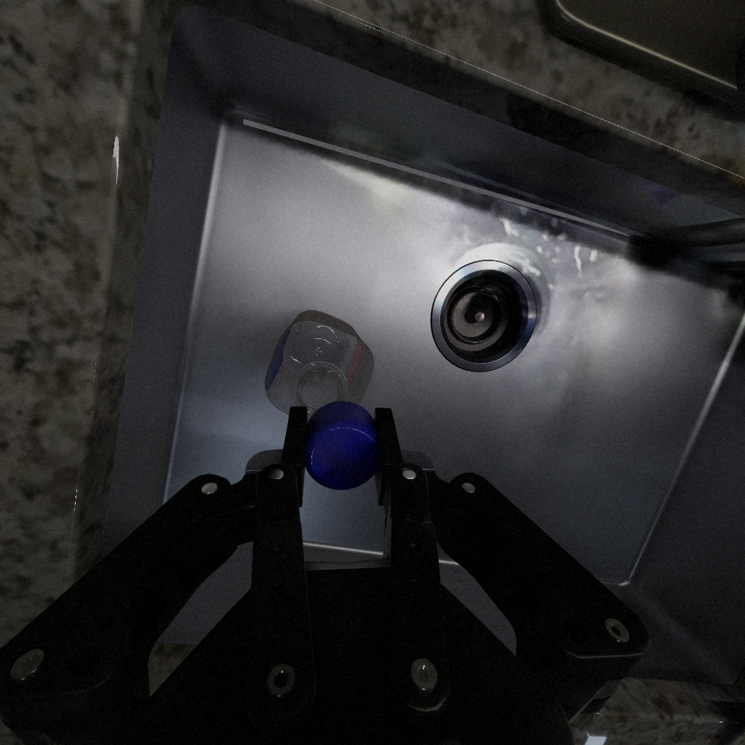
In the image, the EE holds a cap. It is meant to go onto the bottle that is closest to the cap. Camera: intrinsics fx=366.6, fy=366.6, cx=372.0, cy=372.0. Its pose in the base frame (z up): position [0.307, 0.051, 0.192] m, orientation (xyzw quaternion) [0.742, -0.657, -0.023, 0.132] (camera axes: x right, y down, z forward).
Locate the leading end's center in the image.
x=341, y=433
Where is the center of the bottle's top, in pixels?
x=320, y=399
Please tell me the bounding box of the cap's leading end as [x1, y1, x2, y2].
[305, 400, 376, 464]
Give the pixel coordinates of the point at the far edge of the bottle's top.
x=322, y=422
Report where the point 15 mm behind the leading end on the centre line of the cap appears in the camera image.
x=342, y=450
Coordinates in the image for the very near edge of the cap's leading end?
x=338, y=400
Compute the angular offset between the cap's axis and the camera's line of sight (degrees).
27
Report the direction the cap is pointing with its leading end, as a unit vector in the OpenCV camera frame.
[-0.11, -0.30, 0.95]
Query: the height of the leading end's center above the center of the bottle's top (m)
0.0306
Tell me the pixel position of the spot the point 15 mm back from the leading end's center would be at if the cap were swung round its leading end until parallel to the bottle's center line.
x=343, y=447
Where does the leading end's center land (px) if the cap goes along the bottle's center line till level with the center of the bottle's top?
x=338, y=410
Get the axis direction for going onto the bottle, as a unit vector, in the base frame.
[0.00, 0.00, -1.00]
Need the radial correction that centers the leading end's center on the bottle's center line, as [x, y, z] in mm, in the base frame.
[5.4, 9.8, 0.0]
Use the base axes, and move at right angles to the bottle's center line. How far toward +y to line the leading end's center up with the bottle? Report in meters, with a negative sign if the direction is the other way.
0.0098
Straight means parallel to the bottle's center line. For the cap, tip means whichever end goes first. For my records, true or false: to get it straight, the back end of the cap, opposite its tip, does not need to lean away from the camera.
True
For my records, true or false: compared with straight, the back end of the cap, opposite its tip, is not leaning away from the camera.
False
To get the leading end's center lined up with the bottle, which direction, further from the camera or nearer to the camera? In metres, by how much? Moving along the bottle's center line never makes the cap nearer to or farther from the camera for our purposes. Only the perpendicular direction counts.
0.0071 m nearer
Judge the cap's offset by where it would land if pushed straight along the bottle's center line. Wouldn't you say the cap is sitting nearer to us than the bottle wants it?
No
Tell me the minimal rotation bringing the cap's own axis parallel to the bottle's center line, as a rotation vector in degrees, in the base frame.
[1, 4, 0]
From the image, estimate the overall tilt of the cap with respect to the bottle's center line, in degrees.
5
